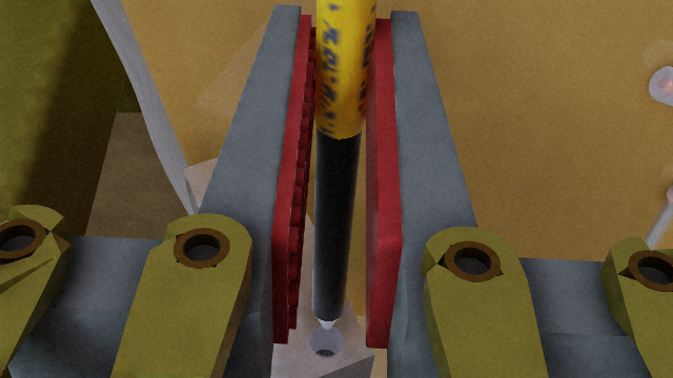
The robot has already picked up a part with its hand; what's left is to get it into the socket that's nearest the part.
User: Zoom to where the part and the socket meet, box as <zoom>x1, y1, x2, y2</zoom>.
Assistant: <zoom>250, 268, 360, 378</zoom>
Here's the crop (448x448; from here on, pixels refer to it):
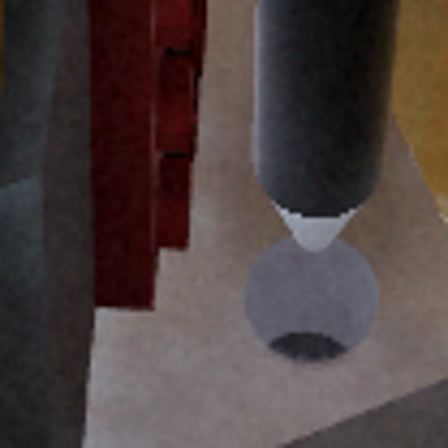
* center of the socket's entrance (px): (311, 296)
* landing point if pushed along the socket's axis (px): (313, 248)
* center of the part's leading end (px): (313, 243)
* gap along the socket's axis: 1.1 mm
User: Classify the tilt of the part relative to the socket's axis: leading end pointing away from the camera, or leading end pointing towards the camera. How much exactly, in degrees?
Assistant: towards, 3°
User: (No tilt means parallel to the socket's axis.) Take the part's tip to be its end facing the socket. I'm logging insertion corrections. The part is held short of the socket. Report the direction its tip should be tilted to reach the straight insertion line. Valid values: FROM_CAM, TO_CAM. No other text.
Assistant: FROM_CAM
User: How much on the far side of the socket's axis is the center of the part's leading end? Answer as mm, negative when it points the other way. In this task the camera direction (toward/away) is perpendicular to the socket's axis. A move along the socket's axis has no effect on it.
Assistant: 3.7
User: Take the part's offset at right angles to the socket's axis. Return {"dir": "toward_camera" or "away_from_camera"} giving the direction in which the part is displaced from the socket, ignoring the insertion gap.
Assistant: {"dir": "away_from_camera"}
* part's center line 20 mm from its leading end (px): (321, 116)
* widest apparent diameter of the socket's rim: 136 px
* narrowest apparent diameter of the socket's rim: 127 px
